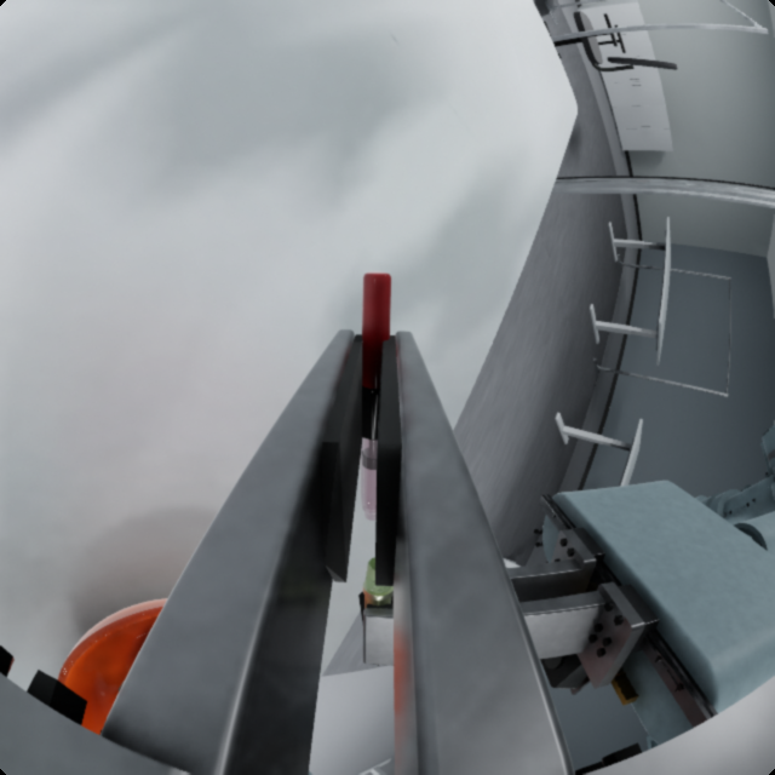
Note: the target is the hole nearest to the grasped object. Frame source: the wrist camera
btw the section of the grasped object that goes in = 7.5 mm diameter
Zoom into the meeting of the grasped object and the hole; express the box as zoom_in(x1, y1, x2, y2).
zoom_in(250, 400, 450, 600)
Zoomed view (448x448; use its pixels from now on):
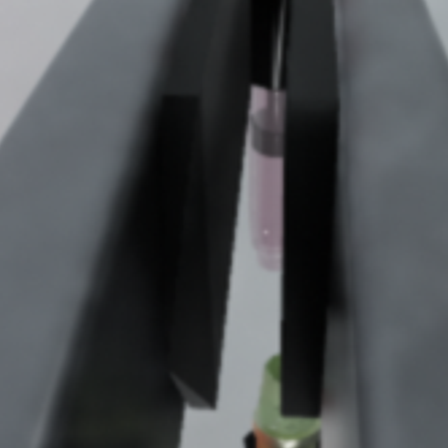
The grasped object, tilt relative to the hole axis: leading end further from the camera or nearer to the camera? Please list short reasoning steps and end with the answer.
If it were straight, the grasped object would be seen about 59° from end-on
It's seen about 47° from end-on
Its tail end leans 59 - 47 = 12° nearer to the camera, so its leading end points further from the camera
Final answer: further
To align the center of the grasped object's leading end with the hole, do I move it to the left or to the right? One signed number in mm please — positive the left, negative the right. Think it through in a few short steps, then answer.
Leading end at (275, 257), hole at (290, 367)
Gap along the axis ≈ 20.7 mm
Pushed straight in, it lands at (270, 372)
Its miss has a component of 19.9 px to the left
Scale that way ≈ 6.67 px/mm
Offset = 19.9 / 6.67 = 3.0 mm
Final answer: -3.0
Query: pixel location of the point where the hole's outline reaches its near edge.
(290, 382)
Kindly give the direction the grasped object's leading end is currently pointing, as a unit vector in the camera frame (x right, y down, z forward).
[-0.03, 0.92, 0.40]
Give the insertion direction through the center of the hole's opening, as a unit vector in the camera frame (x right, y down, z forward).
[-0.05, 0.98, 0.21]
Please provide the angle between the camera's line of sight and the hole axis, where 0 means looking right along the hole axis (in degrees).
51°
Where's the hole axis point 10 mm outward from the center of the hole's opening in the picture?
(293, 315)
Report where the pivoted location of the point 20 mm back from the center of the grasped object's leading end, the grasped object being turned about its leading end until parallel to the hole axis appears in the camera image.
(281, 125)
